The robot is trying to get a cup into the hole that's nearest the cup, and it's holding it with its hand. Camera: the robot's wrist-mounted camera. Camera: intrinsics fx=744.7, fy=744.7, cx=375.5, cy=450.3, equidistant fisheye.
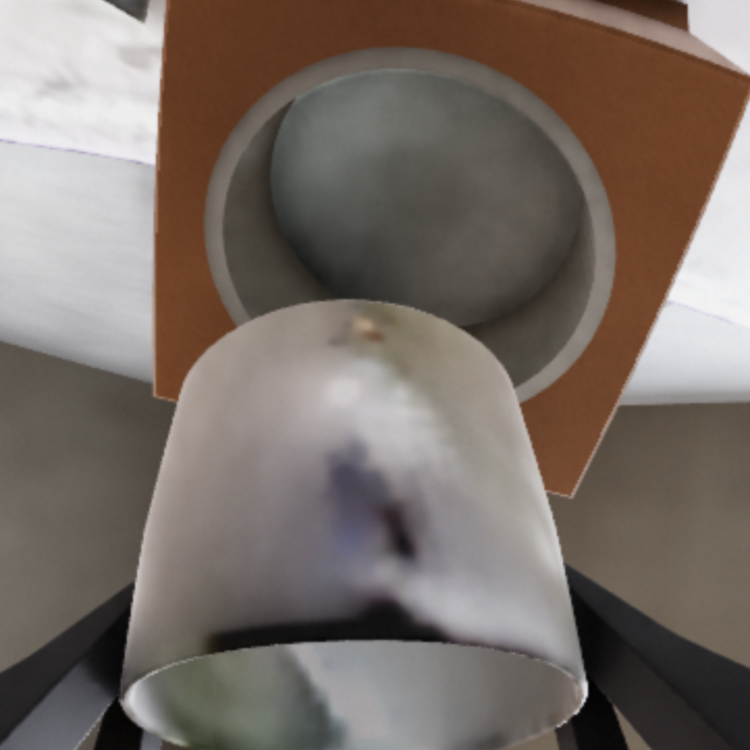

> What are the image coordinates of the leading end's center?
(349, 419)
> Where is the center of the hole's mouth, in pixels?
(406, 257)
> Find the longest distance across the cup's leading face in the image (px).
333
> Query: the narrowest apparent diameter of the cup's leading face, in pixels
212
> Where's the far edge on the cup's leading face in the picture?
(318, 506)
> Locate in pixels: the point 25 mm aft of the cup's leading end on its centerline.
(352, 547)
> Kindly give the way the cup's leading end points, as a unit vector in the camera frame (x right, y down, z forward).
[-0.04, -0.81, 0.59]
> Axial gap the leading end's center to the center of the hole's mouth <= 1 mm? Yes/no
no
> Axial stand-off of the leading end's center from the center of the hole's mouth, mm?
19.8 mm
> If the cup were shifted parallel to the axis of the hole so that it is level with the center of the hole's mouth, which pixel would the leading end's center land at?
(368, 356)
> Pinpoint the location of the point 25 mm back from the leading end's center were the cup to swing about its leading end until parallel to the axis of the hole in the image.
(318, 523)
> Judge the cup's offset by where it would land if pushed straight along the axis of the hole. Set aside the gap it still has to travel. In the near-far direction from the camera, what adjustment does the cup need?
Move it nearer the camera.
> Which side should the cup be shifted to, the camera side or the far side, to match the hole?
The camera side, 22.9 mm.
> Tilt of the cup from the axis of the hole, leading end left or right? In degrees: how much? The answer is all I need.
14 degrees left
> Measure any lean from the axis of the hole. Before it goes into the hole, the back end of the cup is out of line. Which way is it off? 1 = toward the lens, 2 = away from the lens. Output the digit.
2
